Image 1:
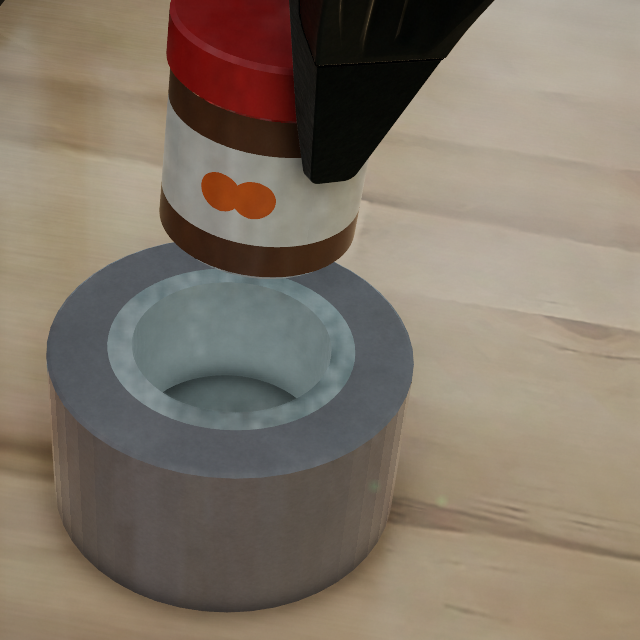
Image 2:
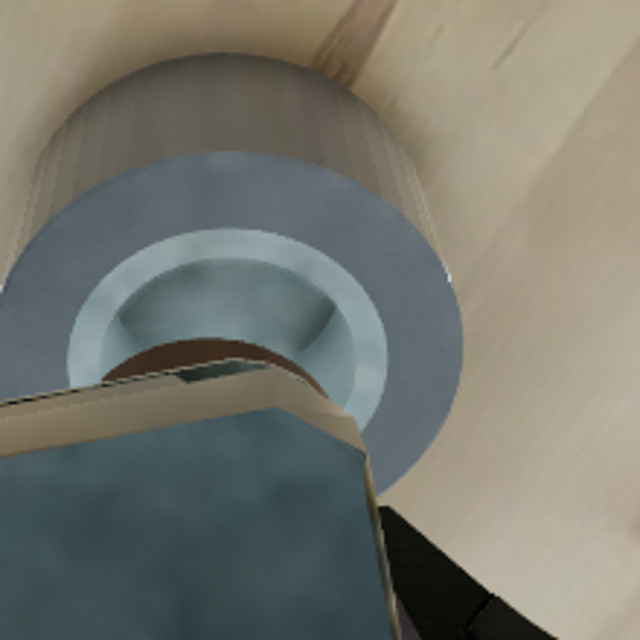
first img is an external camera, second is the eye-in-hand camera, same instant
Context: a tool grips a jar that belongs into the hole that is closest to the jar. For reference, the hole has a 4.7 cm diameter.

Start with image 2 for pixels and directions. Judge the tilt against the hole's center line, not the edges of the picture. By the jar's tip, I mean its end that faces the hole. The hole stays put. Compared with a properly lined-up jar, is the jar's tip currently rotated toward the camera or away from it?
The tip is rotated 3° away from the camera.

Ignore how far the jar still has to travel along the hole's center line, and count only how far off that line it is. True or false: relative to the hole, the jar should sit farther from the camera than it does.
True

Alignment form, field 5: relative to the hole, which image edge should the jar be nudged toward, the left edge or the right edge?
Right edge

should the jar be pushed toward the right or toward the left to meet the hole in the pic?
toward the right
